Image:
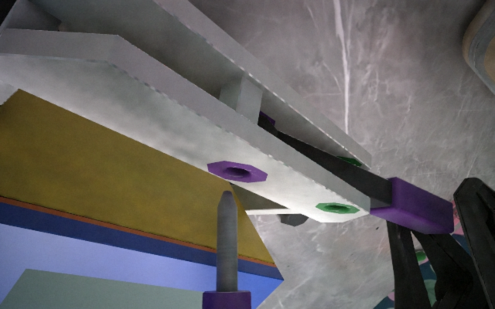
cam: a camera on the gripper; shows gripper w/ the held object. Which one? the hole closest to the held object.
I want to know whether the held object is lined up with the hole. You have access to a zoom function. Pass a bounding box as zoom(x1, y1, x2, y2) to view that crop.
zoom(120, 149, 280, 309)
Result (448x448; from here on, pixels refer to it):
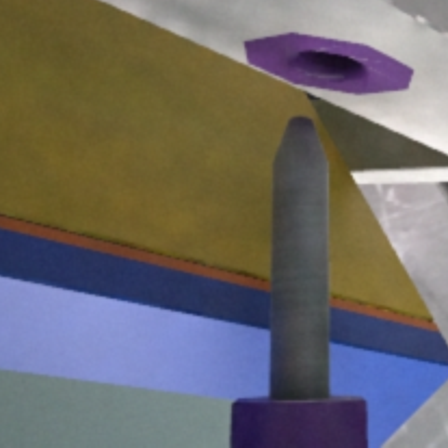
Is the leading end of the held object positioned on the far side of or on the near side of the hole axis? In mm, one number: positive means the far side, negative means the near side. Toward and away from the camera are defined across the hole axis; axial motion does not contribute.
8.2
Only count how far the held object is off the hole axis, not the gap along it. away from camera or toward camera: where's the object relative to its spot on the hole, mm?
away from camera, 8.2 mm
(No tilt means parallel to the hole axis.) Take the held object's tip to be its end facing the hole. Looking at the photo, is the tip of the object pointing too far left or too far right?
It's pointing too far left.
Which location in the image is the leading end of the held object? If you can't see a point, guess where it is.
[300, 117]
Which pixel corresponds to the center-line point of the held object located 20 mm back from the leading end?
[299, 311]
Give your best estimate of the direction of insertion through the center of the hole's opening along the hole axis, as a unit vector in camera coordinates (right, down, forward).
[0.16, -0.92, 0.35]
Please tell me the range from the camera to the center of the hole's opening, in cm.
9.7 cm
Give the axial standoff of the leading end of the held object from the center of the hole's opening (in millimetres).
3.7
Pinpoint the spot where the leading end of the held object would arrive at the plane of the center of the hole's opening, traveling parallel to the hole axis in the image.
[306, 84]
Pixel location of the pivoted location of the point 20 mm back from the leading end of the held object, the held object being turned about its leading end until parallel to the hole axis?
[265, 308]
